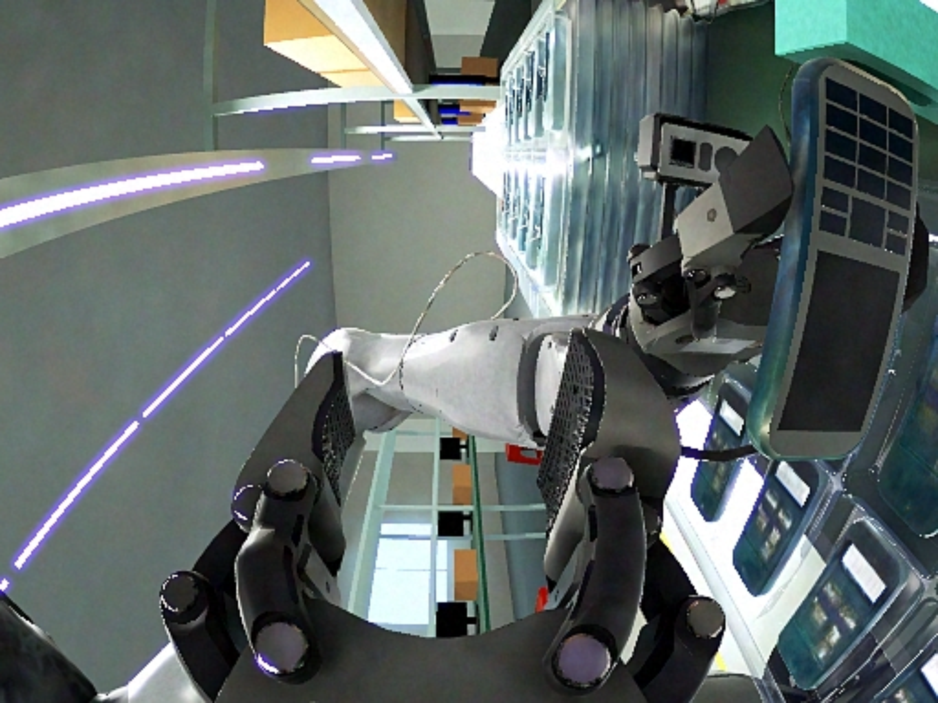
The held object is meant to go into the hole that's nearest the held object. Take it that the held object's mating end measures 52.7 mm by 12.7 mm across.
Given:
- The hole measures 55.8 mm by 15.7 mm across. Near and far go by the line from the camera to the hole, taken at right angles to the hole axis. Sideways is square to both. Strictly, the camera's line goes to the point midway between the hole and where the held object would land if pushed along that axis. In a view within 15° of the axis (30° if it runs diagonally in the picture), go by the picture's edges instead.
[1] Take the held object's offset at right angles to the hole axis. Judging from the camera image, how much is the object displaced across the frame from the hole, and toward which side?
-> 11 mm toward the left
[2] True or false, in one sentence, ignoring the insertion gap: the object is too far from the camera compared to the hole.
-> False, it is not too far from the camera.
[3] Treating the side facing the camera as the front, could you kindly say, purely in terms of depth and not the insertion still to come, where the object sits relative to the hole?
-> In front of it
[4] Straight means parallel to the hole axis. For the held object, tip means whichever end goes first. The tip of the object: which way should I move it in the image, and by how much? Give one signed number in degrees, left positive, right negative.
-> -4°
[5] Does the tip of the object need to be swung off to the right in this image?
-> Yes.
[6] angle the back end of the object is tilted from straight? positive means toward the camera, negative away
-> +8°
